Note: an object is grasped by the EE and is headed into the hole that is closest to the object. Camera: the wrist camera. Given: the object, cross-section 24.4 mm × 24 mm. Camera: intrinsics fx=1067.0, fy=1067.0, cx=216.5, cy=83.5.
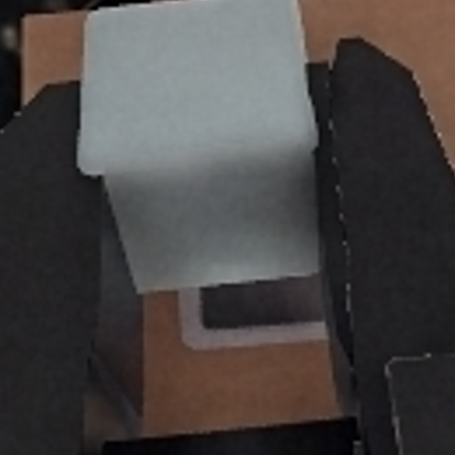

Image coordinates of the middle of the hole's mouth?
(287, 229)

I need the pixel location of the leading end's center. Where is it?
(218, 206)

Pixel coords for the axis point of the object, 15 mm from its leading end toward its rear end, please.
(202, 124)

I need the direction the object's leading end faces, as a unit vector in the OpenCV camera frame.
[0.12, 0.69, 0.72]

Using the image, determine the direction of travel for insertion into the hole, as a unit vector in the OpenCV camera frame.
[0.04, 0.38, 0.92]

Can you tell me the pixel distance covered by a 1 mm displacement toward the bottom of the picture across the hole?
6.7

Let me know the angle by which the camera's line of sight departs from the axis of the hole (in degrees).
15.0

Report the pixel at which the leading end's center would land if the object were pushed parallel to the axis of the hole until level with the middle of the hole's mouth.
(225, 258)

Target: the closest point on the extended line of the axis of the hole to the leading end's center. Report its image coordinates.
(292, 171)

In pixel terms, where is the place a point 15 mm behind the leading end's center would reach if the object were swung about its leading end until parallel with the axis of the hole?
(213, 167)

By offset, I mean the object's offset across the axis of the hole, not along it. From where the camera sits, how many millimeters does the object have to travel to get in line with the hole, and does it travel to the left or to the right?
9.1 mm, to the right

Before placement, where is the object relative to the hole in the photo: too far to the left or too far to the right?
It's too far to the left.

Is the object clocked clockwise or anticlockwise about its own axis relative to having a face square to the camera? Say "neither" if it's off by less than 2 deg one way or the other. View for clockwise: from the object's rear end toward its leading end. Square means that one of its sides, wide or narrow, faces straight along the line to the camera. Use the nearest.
Clockwise

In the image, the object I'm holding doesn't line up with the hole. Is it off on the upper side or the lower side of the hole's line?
lower

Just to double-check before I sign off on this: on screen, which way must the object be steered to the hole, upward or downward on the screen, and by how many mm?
Upward, 4.3 mm

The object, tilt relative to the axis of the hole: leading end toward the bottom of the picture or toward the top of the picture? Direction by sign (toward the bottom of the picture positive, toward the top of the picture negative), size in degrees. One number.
+21.0

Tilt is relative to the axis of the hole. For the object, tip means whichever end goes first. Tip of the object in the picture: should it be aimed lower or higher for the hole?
higher

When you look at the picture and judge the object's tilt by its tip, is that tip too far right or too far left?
The tip is too far right.

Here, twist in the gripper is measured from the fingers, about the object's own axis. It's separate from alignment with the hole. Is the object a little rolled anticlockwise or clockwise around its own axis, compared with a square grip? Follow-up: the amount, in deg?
0.4 deg clockwise
